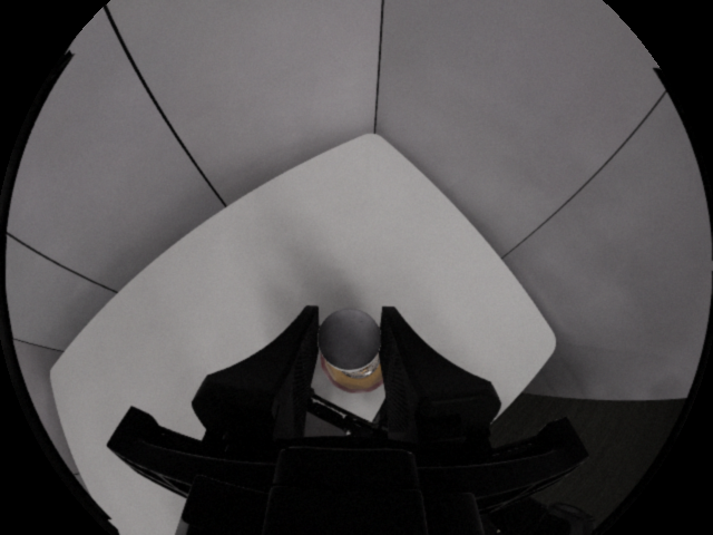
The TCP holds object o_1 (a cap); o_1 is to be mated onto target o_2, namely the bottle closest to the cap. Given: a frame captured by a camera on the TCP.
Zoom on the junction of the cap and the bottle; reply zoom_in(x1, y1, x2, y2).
zoom_in(290, 260, 410, 380)
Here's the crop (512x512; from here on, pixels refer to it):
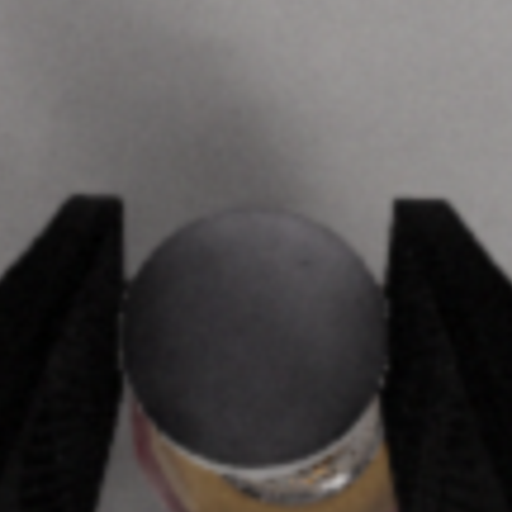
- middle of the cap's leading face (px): [256, 354]
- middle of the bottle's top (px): [292, 406]
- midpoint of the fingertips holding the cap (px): [257, 264]
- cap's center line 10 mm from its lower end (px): [254, 336]
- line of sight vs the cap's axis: 11.5 degrees
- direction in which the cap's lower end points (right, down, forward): [0.00, 0.48, 0.88]
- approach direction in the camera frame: [0.00, 0.36, 0.93]
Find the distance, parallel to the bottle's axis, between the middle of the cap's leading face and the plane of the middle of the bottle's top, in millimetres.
Unclear from nearly end-on: about 24 to 40 mm. A look from the side would help.
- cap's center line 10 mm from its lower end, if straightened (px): [254, 348]
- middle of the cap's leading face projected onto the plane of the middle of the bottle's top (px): [261, 365]
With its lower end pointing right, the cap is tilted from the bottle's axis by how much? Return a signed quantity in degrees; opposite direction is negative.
-0.1
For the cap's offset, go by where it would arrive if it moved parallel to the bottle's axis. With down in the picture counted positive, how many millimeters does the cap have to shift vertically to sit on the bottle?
5.9 mm
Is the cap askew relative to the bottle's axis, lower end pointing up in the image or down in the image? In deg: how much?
7.8 degrees down
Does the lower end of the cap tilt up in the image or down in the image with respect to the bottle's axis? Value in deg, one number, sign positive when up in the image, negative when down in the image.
-7.8
